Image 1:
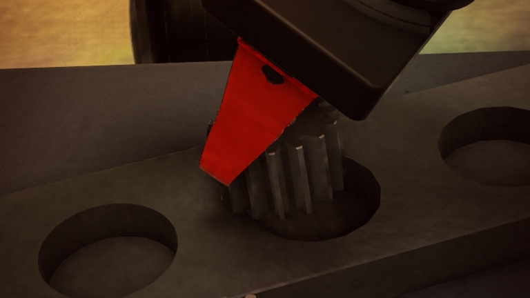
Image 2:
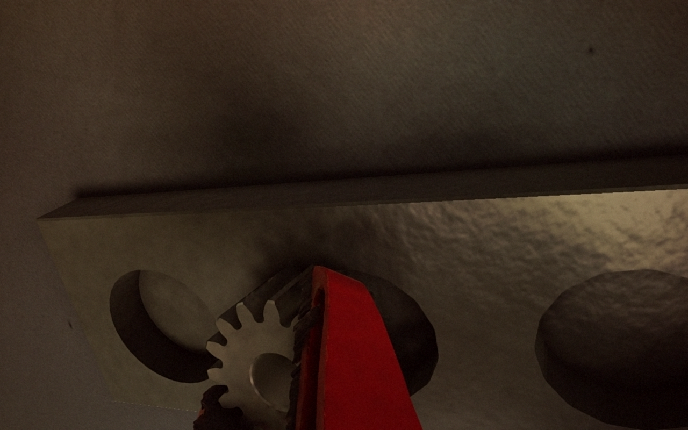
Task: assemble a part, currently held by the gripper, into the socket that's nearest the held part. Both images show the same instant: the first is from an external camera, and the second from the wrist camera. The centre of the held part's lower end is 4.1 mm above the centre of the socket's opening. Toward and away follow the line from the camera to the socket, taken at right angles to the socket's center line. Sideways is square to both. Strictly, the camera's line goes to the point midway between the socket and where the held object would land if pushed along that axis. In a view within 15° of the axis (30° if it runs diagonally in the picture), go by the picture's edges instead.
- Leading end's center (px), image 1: [283, 183]
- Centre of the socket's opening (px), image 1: [313, 195]
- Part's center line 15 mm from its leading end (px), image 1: [277, 145]
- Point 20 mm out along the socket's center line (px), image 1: [309, 147]
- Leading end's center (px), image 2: [323, 332]
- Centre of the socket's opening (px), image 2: [358, 339]
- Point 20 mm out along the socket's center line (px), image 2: [333, 387]
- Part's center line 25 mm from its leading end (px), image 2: [278, 382]
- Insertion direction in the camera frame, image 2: [0.34, -0.40, 0.85]
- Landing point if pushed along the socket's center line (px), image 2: [328, 323]
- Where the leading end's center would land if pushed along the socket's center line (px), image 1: [284, 192]
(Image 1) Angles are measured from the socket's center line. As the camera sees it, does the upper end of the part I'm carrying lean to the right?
No
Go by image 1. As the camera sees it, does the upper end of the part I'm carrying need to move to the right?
Yes
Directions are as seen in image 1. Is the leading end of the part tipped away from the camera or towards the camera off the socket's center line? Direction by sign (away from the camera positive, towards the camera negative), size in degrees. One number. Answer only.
-6
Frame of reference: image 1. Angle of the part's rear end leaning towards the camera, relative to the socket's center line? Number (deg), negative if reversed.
-6
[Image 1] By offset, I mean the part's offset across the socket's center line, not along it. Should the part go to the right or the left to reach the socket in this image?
The right
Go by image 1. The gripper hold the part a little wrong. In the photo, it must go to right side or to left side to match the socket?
Right side
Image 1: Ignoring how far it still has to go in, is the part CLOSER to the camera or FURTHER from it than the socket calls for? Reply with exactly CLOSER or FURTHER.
FURTHER
